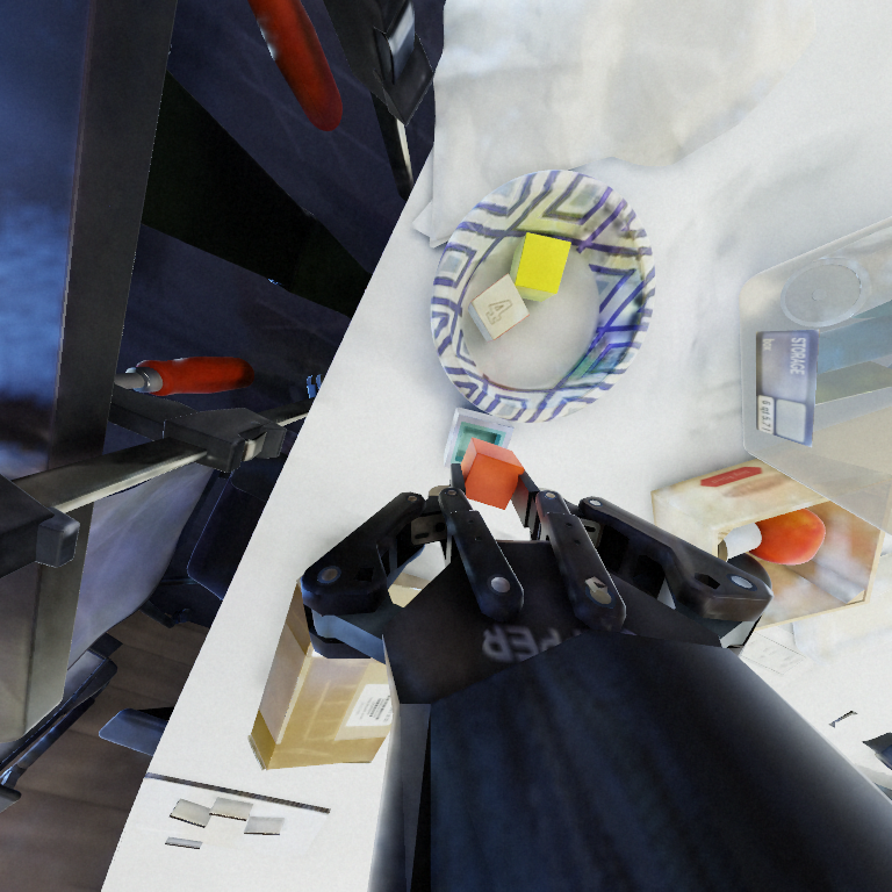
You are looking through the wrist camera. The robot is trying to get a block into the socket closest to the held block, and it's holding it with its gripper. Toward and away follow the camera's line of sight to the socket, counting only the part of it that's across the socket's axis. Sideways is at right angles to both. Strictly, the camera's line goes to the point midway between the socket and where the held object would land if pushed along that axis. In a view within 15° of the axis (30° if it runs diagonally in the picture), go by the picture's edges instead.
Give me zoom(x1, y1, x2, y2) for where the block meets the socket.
zoom(440, 380, 560, 500)
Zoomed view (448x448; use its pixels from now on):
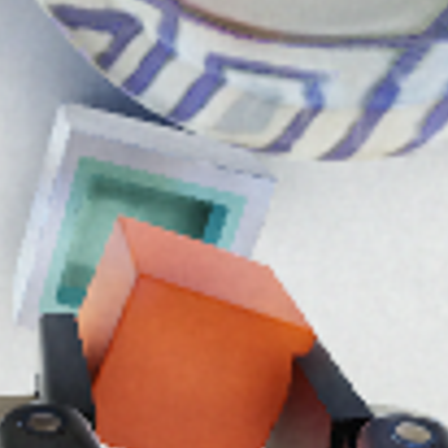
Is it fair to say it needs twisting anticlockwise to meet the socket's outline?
Yes
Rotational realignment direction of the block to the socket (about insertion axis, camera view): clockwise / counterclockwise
counterclockwise
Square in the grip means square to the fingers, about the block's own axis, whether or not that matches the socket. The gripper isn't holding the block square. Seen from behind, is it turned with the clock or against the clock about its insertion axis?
It's turned with the clock.
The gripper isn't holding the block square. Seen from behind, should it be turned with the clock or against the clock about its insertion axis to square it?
It should be turned against the clock.
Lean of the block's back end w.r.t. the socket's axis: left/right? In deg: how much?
0°
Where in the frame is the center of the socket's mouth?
(140, 255)
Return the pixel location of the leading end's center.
(165, 310)
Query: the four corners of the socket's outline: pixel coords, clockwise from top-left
(90, 172), (229, 206), (187, 333), (53, 302)
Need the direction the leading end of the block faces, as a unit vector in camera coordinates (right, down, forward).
[-0.01, -0.32, 0.95]
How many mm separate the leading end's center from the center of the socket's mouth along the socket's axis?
Hard to tell at this size: probably 20 to 42 mm. A closer look would settle it.
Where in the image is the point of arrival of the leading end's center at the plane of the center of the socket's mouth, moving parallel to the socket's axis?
(142, 254)
